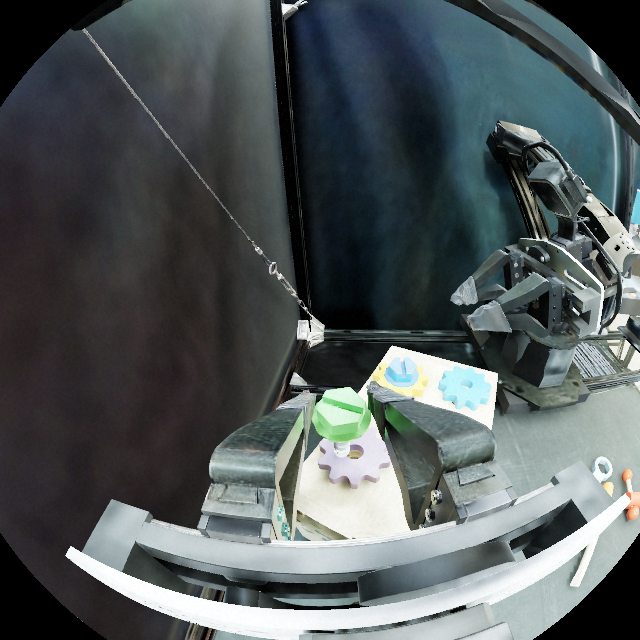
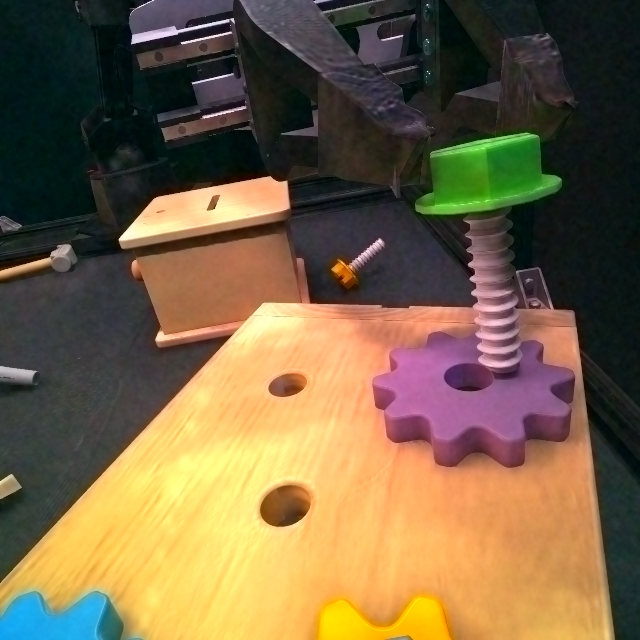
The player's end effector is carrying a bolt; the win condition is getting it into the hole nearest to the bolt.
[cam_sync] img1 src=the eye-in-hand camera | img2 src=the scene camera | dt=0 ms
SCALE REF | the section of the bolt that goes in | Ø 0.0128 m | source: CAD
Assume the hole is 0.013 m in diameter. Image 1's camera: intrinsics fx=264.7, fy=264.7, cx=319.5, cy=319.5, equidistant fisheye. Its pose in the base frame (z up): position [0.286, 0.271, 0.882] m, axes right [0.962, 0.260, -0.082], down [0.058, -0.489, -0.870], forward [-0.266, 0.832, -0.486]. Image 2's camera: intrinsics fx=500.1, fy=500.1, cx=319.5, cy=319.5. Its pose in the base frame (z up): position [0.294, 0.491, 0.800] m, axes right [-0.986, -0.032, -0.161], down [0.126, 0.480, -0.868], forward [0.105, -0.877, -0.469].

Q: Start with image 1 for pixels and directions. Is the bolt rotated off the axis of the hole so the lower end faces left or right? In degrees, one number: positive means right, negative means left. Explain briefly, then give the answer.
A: Lower end at (341, 450)
50 mm back along its center line: (341, 415)
If it were straight, that would be at (339, 405)
The difference has a component of 1.8 px right
At about 1.74 px/mm, that's 1.8 / 1.74 = 1.0 mm
Its rear end leans asin(1.0 / 50) = 1° that way, so its lower end points left
Answer: -1
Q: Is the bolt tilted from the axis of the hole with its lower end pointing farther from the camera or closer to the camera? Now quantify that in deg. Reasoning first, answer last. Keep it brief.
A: Lower end at (341, 450)
50 mm back along its center line: (341, 415)
If it were straight, that would be at (339, 405)
The difference has a component of 9.3 px closer to the camera
At about 1.29 px/mm, that's 9.3 / 1.29 = 7.2 mm
Its rear end leans asin(7.2 / 50) = 8° that way, so its lower end points farther from the camera
Answer: 8° farther
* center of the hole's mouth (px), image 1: (354, 451)
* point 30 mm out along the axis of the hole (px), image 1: (355, 427)
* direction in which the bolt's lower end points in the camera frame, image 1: [0.07, 0.79, 0.61]
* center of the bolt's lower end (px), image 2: (499, 364)
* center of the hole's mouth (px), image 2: (468, 376)
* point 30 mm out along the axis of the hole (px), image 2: (466, 279)
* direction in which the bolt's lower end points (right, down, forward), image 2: [0.20, 0.92, 0.34]
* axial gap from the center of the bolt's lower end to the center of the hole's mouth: 1.4 mm
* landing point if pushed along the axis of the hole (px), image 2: (499, 368)
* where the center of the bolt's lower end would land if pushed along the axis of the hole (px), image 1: (341, 451)
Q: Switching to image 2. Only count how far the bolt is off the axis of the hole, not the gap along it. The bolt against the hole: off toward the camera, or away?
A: away
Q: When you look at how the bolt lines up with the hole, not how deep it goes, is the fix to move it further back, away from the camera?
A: No
